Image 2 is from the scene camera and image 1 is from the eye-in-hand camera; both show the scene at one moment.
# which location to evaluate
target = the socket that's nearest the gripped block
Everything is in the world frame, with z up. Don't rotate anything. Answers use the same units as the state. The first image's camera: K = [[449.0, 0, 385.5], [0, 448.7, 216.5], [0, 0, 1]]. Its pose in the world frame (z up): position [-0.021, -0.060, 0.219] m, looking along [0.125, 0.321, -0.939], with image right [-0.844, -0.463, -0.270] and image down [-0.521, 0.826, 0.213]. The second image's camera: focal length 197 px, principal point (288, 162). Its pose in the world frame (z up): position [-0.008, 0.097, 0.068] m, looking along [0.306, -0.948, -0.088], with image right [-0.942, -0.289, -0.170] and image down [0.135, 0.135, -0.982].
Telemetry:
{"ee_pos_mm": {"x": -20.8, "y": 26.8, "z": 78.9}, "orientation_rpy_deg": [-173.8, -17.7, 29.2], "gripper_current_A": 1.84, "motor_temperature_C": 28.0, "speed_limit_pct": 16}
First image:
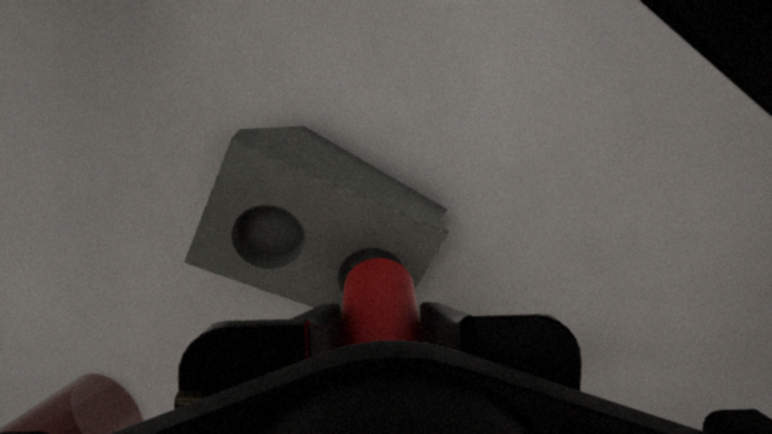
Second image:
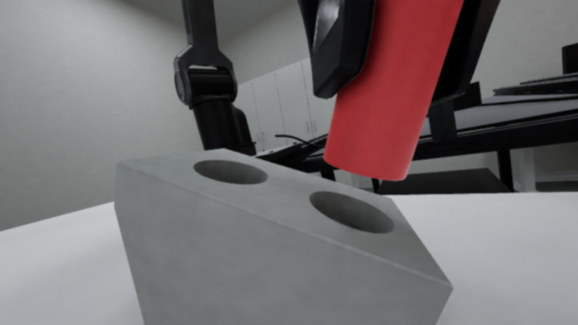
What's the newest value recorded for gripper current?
1.84 A
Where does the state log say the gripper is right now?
{"x": -20.8, "y": 26.8, "z": 78.9}
